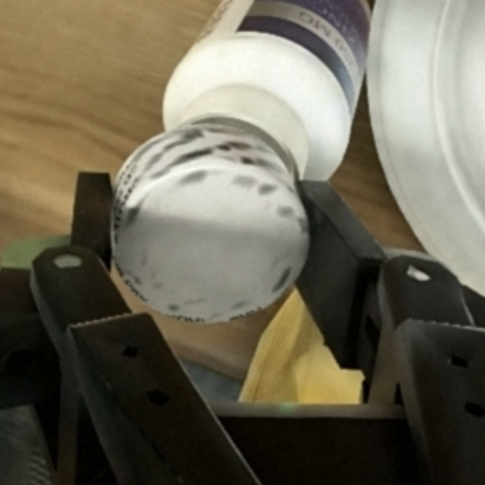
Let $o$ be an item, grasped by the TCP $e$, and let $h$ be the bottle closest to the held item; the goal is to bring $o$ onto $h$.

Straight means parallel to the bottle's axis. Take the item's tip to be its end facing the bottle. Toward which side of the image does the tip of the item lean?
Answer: Left
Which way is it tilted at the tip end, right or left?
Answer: left
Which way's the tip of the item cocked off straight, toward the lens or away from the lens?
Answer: Away
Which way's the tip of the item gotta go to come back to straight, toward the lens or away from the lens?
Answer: Toward
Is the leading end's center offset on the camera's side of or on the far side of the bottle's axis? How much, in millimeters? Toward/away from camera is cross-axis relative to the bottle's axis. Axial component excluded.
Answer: Far side, 1.6 mm
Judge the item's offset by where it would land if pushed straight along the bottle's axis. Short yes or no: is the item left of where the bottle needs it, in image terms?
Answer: Yes
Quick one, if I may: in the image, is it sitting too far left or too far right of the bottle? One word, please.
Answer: left
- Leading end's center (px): (200, 199)
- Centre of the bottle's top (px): (230, 171)
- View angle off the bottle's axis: 38°
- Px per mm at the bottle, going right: 4.5
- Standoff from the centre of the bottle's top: 11.3 mm
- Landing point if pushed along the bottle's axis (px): (214, 170)
